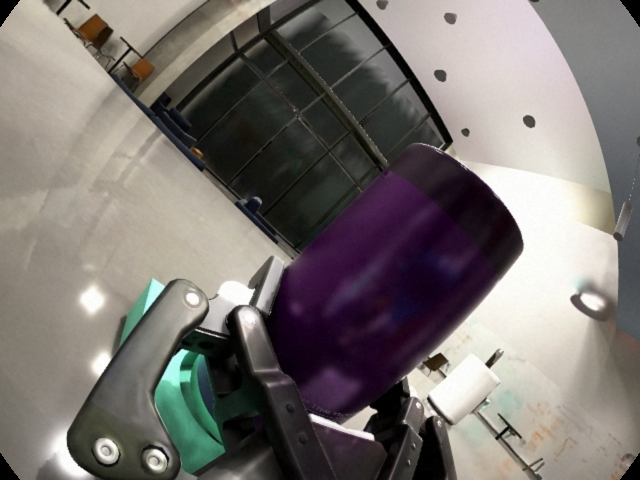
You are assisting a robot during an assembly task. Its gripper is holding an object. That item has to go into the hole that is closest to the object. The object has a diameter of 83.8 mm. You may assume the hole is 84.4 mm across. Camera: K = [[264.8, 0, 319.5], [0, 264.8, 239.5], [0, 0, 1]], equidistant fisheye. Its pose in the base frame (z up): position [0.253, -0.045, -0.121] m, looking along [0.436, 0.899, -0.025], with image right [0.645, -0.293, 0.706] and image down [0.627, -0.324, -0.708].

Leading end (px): (253,397)
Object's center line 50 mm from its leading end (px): (305,356)
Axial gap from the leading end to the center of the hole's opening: 9 mm
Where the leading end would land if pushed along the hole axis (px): (244,404)

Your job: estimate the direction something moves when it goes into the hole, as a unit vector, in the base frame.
[0.00, 0.00, -1.00]

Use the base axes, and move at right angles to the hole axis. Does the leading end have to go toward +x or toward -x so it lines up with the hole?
-x

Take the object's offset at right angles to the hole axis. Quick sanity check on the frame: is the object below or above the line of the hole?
Below

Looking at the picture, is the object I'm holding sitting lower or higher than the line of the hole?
lower

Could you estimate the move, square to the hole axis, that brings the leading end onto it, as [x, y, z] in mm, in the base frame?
[-4.3, 3.5, 0.0]

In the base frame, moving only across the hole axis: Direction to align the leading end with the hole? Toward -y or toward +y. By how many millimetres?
+y, 4 mm

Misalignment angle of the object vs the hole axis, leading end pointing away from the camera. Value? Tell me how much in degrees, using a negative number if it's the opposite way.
12.2

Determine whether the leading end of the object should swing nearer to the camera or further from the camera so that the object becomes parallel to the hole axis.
Nearer
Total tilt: 12.2 degrees
